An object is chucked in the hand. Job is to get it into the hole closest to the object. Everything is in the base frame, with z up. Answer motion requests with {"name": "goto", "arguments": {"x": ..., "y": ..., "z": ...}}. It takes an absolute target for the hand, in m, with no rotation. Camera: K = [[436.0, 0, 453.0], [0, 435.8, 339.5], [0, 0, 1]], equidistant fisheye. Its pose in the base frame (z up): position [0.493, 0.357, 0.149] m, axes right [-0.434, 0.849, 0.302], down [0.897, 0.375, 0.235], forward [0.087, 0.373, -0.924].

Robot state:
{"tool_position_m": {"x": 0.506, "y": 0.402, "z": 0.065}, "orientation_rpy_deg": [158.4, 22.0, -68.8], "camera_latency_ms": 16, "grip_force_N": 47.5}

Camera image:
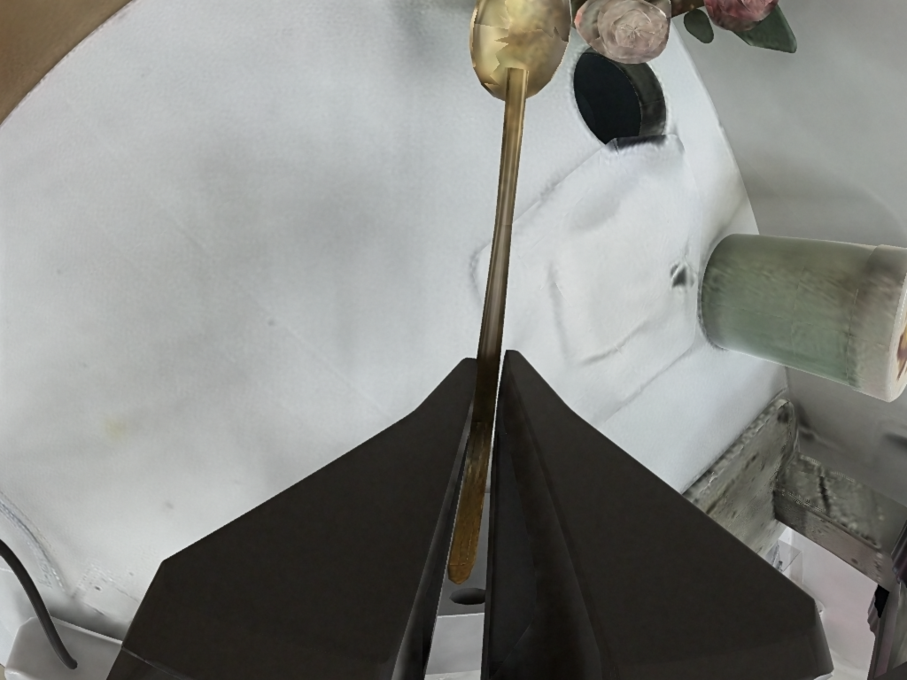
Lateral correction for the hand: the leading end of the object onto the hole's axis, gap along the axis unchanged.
{"name": "goto", "arguments": {"x": 0.505, "y": 0.406, "z": 0.067}}
